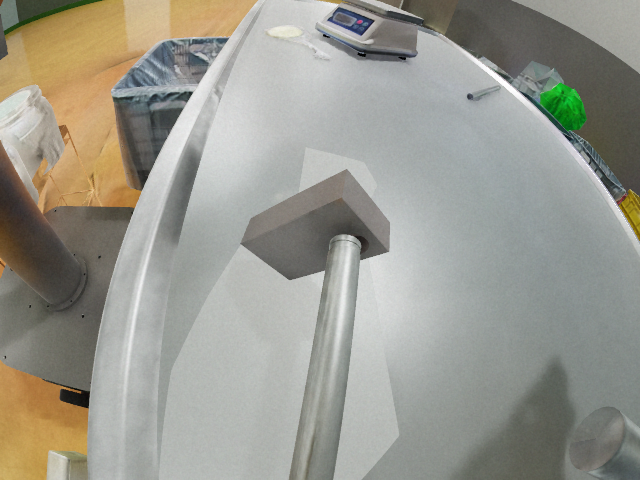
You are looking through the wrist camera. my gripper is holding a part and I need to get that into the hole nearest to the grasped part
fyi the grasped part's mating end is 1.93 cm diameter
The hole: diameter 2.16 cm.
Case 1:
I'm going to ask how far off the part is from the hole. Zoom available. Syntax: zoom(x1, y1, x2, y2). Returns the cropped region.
zoom(270, 190, 430, 350)
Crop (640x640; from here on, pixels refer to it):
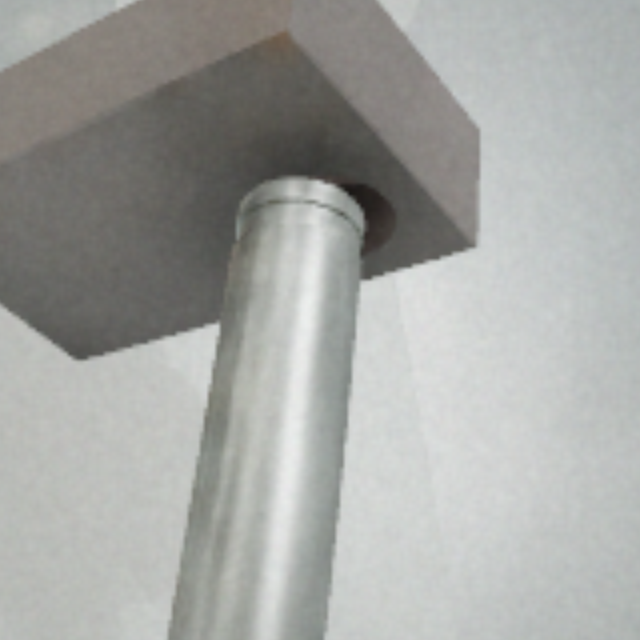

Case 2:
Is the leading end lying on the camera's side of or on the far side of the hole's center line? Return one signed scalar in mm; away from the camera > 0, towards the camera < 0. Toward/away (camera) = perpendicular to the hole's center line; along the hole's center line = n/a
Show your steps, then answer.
Leading end at (302, 214), hole at (330, 218)
Gap along the axis ≈ 7.4 mm
Pushed straight in, it lands at (307, 177)
Its miss has a component of 38.1 px towards the camera
Scale that way ≈ 3.92 px/mm
Offset = 38.1 / 3.92 = 9.7 mm
So: -9.7

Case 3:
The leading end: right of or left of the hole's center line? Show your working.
Leading end at (302, 214), hole at (330, 218)
Gap along the axis ≈ 7.4 mm
Pushed straight in, it lands at (307, 177)
Its miss has a component of 28.1 px left
Scale that way ≈ 6.27 px/mm
Offset = 28.1 / 6.27 = 4.5 mm
So: left

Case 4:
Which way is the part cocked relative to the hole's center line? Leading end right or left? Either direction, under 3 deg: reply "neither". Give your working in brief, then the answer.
Leading end at (302, 214)
50 mm back along its center line: (263, 519)
If it were straight, that would be at (256, 518)
The difference has a component of 7.1 px right
At about 7.76 px/mm, that's 7.1 / 7.76 = 0.9 mm
Its rear end leans asin(0.9 / 50) = 1° that way, so its leading end points left
So: neither
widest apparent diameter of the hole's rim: 133 px
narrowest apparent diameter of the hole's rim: 81 px
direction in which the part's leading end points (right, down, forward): [0.15, -0.78, 0.61]
